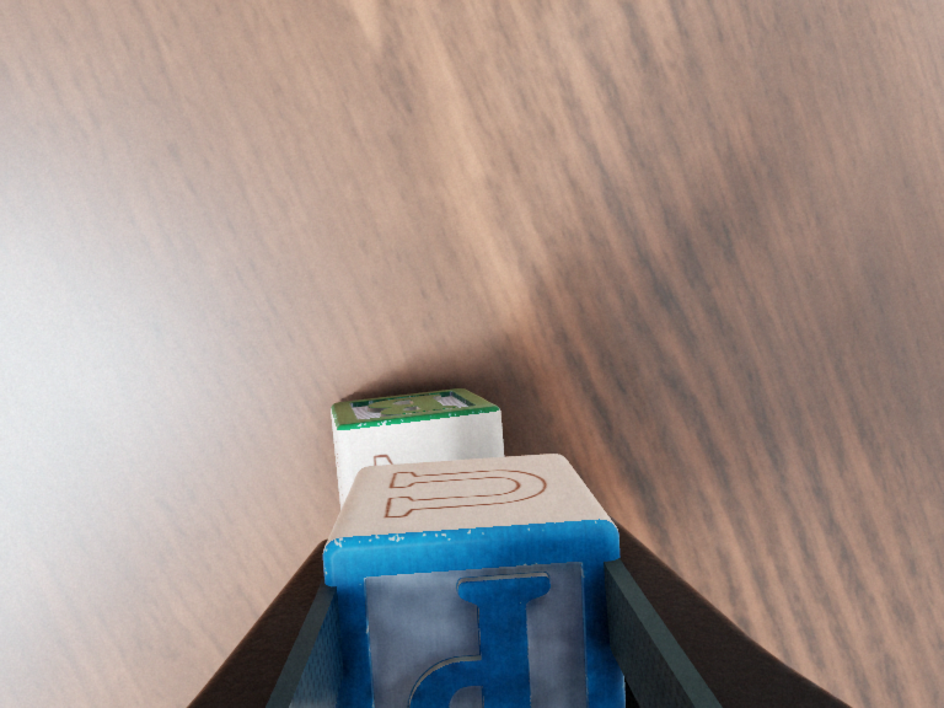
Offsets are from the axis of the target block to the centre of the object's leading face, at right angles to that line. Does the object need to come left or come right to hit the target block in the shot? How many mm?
Left, 0.8 mm
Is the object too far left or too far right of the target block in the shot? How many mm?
Right, 0.8 mm
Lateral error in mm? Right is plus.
0.8 mm
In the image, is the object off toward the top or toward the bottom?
Bottom
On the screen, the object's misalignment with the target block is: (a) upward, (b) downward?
(b) downward
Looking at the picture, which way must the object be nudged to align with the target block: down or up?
Up
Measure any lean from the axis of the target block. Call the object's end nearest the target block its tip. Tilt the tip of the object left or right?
Left
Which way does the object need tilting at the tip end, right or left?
Left
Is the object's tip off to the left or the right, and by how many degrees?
The right, 11°
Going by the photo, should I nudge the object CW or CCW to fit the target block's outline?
Nudge it 2° CCW.
